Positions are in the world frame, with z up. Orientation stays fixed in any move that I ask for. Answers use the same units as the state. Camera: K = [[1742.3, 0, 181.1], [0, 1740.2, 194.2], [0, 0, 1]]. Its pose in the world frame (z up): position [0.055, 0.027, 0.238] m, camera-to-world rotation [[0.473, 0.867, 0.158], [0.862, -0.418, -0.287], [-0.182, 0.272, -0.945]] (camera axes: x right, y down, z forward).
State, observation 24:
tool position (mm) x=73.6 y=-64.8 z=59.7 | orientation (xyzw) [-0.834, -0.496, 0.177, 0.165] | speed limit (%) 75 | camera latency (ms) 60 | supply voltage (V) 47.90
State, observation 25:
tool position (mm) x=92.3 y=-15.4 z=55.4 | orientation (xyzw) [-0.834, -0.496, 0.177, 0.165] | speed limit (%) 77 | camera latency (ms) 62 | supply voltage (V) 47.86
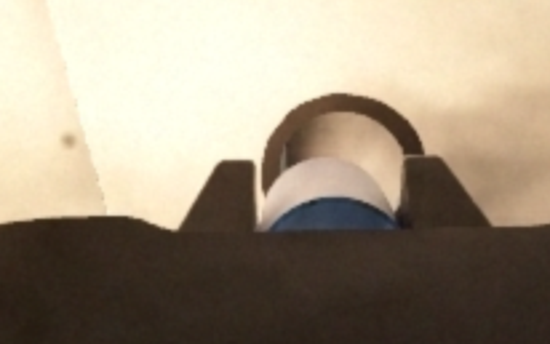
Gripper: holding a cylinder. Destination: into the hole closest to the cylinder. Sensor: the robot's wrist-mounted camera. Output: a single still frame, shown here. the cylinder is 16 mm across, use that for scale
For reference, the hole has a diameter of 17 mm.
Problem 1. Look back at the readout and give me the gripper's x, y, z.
x=92.3 y=-15.4 z=55.4

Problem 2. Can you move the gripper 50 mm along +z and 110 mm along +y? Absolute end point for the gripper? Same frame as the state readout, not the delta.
x=92.3 y=94.6 z=105.4

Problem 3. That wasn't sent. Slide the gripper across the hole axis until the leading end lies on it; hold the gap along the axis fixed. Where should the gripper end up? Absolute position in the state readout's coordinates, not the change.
x=91.0 y=-14.0 z=55.4

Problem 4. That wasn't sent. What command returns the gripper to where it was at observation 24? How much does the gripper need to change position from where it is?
x=-18.7 y=-49.4 z=4.3
